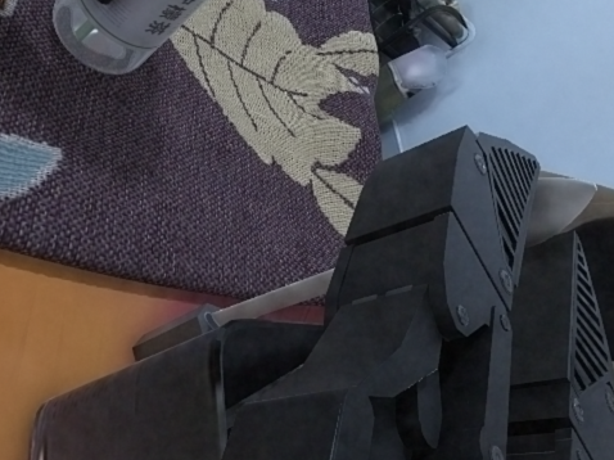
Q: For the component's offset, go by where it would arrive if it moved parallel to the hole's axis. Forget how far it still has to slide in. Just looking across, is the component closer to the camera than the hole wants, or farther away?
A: closer
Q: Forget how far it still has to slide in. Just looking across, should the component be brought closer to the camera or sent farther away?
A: farther away
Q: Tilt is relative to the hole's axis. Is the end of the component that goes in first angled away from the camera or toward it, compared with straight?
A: toward
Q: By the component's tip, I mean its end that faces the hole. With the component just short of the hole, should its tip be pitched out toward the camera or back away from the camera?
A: Back away from the camera
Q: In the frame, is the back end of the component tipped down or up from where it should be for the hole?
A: down
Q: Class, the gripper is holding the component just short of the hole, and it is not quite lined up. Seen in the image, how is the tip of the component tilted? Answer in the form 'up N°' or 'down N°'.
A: up 4°
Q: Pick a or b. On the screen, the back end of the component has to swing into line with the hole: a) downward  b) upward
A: b
